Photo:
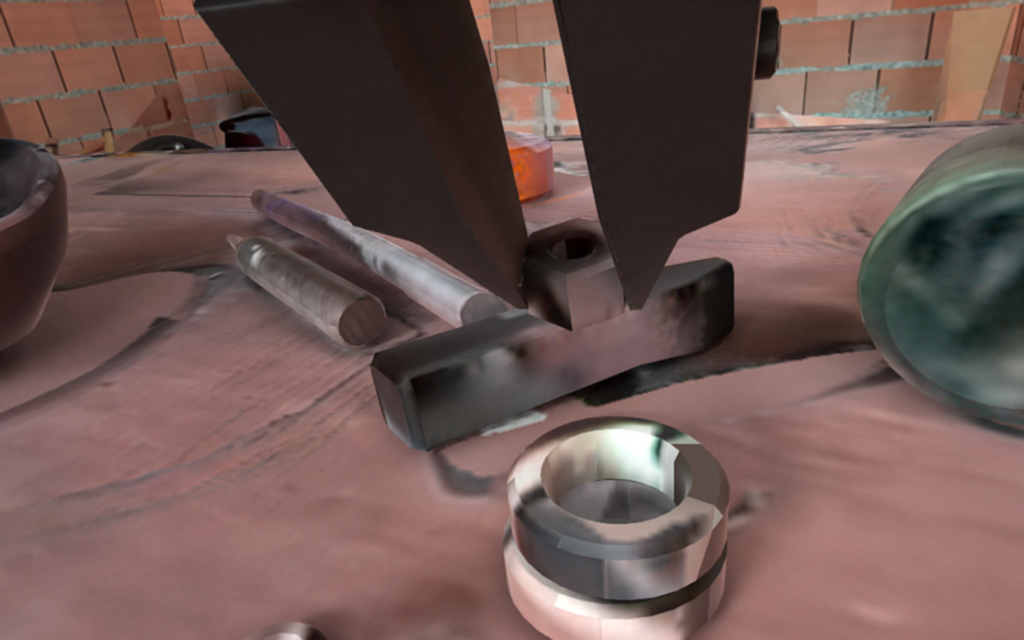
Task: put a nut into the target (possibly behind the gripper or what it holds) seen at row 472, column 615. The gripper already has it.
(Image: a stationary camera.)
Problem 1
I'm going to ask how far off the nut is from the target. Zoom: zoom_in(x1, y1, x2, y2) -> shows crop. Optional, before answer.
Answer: zoom_in(360, 120, 880, 640)
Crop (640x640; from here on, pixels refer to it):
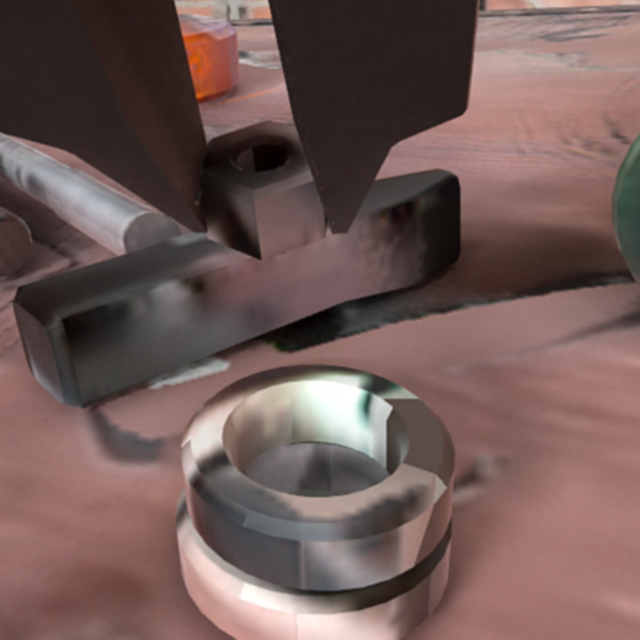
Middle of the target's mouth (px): (314, 433)
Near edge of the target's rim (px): (319, 496)
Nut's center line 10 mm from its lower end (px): (261, 152)
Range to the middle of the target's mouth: 11.7 cm
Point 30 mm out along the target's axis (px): (307, 239)
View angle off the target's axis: 52°
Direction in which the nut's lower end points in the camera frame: [0.16, 0.76, 0.62]
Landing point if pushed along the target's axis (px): (282, 447)

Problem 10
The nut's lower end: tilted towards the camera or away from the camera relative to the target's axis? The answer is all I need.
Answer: Away

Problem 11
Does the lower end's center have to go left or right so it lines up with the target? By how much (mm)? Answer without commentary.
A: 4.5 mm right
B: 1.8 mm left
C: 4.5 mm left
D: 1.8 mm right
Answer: A

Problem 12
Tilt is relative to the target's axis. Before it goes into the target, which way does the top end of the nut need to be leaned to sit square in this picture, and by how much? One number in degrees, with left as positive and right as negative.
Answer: -2°

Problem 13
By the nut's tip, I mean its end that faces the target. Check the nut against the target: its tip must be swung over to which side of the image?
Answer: Left

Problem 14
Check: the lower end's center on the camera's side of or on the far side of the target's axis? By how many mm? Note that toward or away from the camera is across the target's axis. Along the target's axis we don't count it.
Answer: 3.1 mm to the camera's side

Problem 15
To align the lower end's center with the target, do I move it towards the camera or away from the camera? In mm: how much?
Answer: 3.1 mm away
